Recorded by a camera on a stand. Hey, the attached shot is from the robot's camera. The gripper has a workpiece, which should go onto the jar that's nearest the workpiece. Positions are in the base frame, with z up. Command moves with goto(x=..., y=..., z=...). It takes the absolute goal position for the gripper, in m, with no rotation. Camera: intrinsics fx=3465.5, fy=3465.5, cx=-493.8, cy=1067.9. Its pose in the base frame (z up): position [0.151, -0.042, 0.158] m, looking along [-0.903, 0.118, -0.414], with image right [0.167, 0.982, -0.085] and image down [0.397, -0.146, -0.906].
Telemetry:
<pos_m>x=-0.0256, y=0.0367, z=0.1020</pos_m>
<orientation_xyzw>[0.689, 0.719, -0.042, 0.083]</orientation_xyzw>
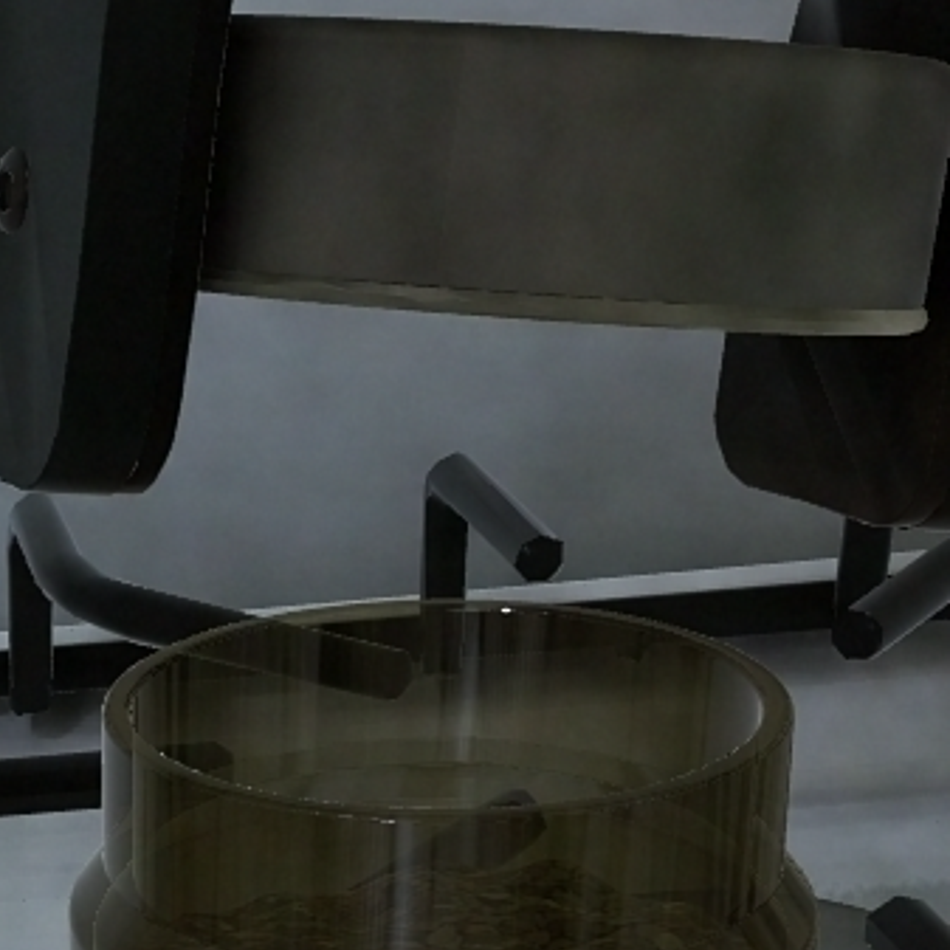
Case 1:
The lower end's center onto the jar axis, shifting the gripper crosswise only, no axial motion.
goto(x=-0.0305, y=0.0370, z=0.1020)
